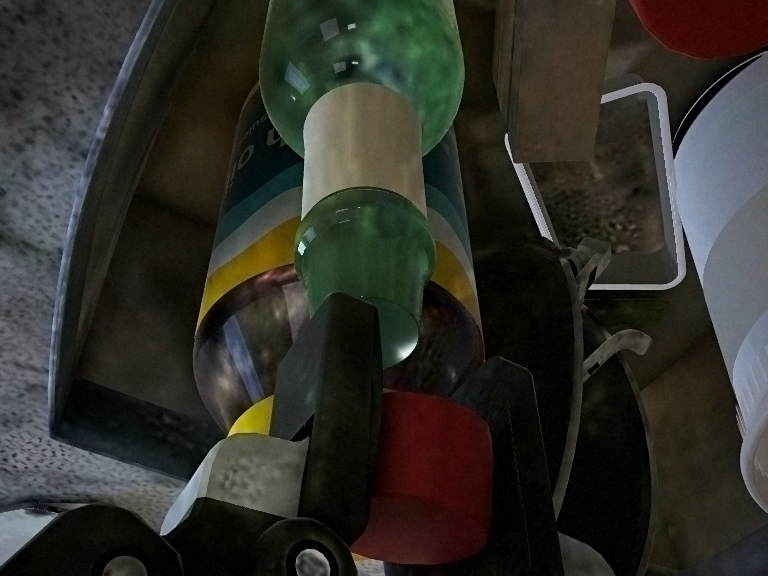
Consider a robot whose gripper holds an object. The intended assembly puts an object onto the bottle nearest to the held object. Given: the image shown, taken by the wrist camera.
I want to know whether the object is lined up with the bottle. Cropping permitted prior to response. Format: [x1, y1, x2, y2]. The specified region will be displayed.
[190, 196, 570, 576]
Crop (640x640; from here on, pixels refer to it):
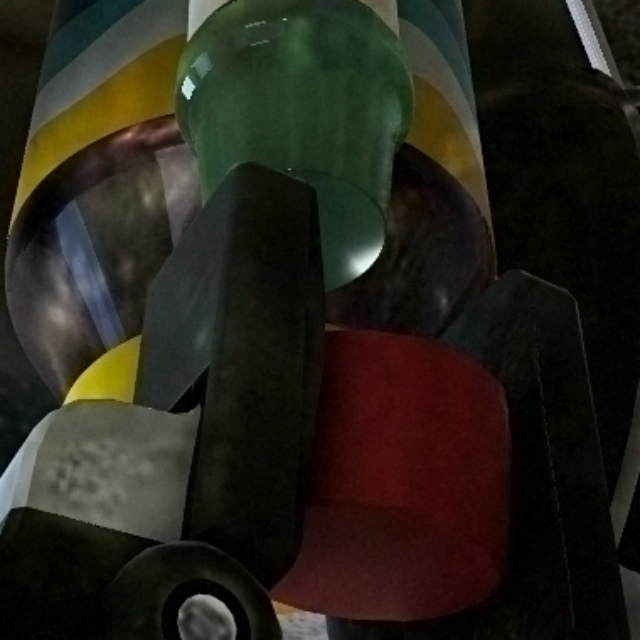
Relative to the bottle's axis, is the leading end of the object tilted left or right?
right
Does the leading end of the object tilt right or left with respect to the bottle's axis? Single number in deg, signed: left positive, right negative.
-8
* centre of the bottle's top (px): (296, 235)
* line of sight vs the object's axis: 62°
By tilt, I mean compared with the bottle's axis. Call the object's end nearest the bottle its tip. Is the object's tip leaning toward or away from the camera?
It's leaning toward the camera.
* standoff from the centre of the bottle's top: 21.6 mm
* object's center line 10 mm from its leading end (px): (360, 511)
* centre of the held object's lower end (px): (371, 400)
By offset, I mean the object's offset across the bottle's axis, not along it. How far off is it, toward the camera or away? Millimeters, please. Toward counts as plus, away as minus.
+2.2 mm
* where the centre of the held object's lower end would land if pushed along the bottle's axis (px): (361, 217)
